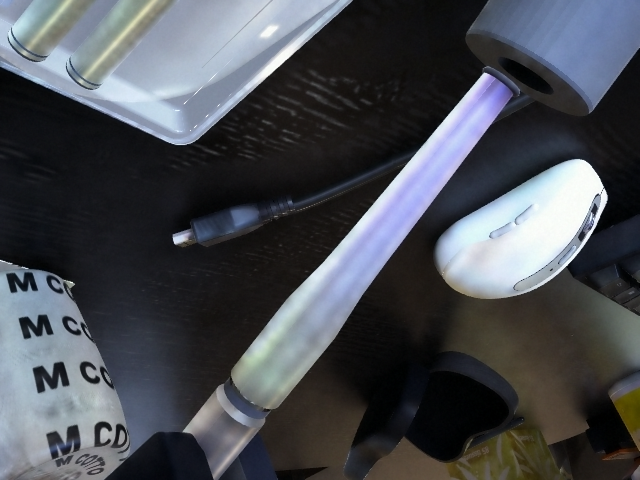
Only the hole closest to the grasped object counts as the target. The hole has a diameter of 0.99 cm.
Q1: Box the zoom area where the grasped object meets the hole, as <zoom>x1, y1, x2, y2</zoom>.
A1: <zoom>260, 0, 640, 380</zoom>
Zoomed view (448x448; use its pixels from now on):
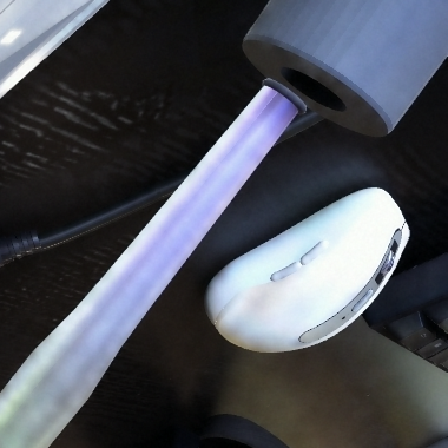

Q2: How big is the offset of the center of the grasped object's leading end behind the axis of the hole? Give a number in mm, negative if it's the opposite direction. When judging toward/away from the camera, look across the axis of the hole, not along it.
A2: -9.2

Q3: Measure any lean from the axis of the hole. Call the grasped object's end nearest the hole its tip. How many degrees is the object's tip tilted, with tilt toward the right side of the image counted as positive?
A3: 4°

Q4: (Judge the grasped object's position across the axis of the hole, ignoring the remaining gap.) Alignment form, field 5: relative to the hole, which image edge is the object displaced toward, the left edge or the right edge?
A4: Left edge

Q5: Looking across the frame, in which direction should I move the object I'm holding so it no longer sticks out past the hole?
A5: To the right.

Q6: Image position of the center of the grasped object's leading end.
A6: (286, 93)

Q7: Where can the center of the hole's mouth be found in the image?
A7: (312, 89)

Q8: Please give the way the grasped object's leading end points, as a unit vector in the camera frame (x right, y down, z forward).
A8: [0.60, -0.77, -0.20]

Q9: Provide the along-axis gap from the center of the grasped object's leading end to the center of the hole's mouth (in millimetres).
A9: 4.0 mm

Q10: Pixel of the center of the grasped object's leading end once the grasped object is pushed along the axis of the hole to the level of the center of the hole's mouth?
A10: (307, 63)
